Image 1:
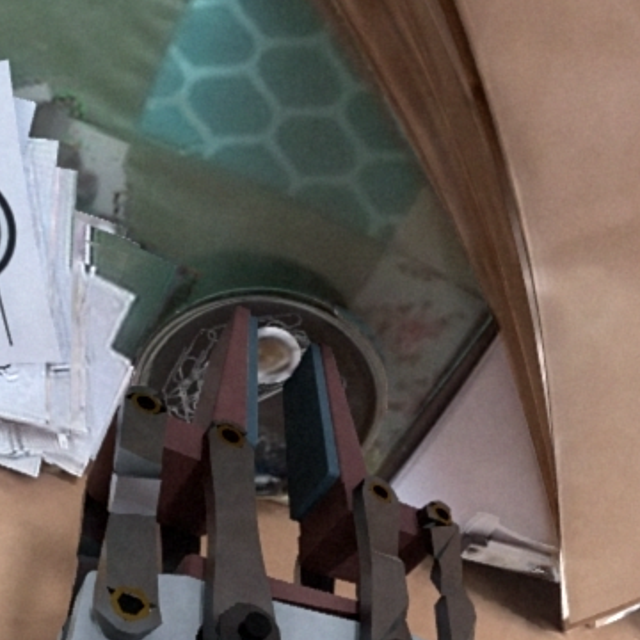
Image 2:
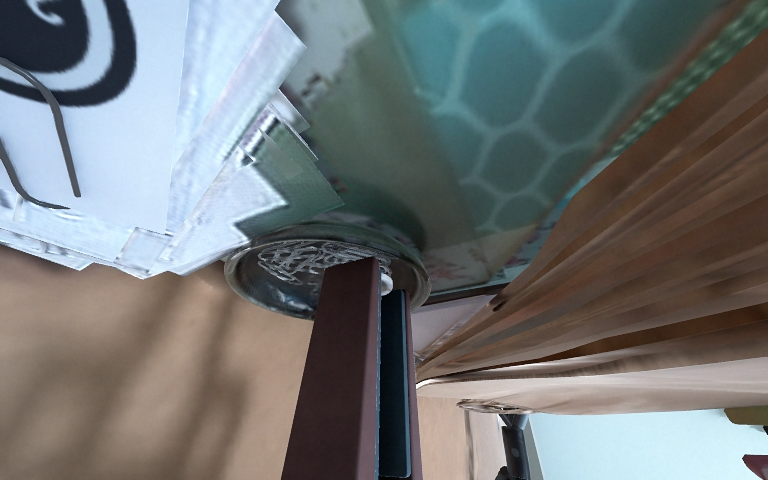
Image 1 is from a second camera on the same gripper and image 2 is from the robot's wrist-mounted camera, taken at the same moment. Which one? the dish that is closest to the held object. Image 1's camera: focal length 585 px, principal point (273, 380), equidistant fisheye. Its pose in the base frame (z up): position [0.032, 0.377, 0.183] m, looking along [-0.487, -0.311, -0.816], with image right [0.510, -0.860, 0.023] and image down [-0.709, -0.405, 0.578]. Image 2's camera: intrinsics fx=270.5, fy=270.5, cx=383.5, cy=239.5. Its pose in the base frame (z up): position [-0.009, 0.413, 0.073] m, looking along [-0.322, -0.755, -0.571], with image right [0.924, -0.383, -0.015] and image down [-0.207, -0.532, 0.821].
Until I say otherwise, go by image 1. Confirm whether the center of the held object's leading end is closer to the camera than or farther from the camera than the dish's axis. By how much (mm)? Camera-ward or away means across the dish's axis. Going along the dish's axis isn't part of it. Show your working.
Image 1: leading end at (269, 354), dish at (259, 409)
Image 2: leading end at (368, 282), dish at (332, 293)
Let g be the gap along the axis, d the offset away from image 1's camera, and s the offset to the right in image 1
s ≈ 3.4 mm
In image 1 it looks -17.7 mm out along the axis: 0.62 g + 0.79 d - 0.01 s = -17.7
In image 2 it looks -5.4 mm out along the axis: 0.92 g + 0.36 d + 0.16 s = -5.4
Solving: g = 3.3 mm, d = -25.0 mm
So: Closer, 25.0 mm
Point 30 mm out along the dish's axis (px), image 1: (260, 469)
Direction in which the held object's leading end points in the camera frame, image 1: [-0.02, -0.56, 0.83]
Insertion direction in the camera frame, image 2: [0.01, -0.82, 0.57]
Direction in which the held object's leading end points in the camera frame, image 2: [0.01, -0.81, 0.58]
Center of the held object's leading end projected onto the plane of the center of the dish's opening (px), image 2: (368, 275)
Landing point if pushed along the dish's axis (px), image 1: (268, 348)
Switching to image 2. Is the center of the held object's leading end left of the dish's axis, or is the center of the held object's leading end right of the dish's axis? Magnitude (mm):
Right, 14.9 mm
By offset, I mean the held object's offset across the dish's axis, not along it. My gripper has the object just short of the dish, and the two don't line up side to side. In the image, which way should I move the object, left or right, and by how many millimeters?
Left, 14.9 mm
